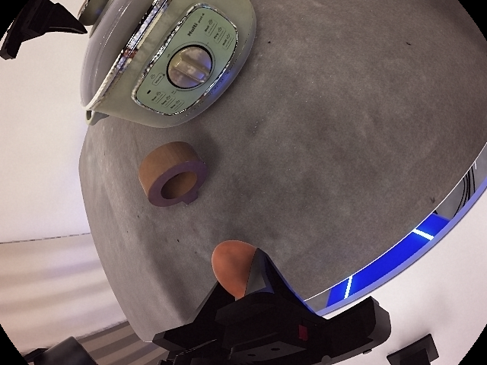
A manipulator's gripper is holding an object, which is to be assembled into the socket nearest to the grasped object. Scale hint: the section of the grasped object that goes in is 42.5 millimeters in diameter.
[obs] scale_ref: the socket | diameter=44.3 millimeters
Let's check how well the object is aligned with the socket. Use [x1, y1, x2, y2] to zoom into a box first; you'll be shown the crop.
[70, 90, 300, 320]
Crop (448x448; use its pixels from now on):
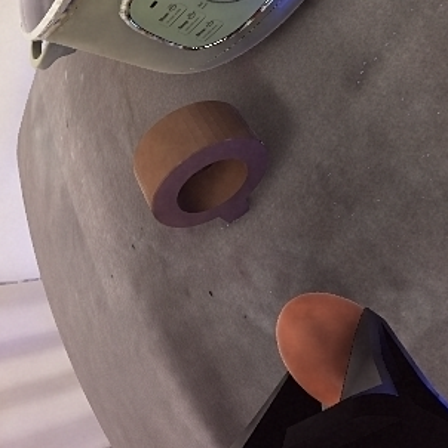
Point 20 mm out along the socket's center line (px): (230, 215)
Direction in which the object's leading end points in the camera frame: [-0.72, -0.62, 0.30]
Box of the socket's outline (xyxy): [177, 158, 247, 213]
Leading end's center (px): (287, 303)
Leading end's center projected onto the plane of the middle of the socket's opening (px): (202, 170)
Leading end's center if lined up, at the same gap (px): (292, 308)
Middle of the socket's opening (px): (213, 187)
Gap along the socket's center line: 79.2 mm
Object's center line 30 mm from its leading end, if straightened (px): (328, 360)
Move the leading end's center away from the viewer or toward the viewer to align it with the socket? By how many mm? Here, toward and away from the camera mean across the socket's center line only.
Away, 19.8 mm
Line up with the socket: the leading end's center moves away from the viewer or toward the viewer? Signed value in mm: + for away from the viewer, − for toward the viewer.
19.8
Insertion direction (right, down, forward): [-0.59, -0.73, 0.34]
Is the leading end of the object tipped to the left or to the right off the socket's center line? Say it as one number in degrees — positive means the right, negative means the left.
-10
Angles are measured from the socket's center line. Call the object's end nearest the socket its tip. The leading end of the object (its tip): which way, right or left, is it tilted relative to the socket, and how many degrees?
Left, 10°
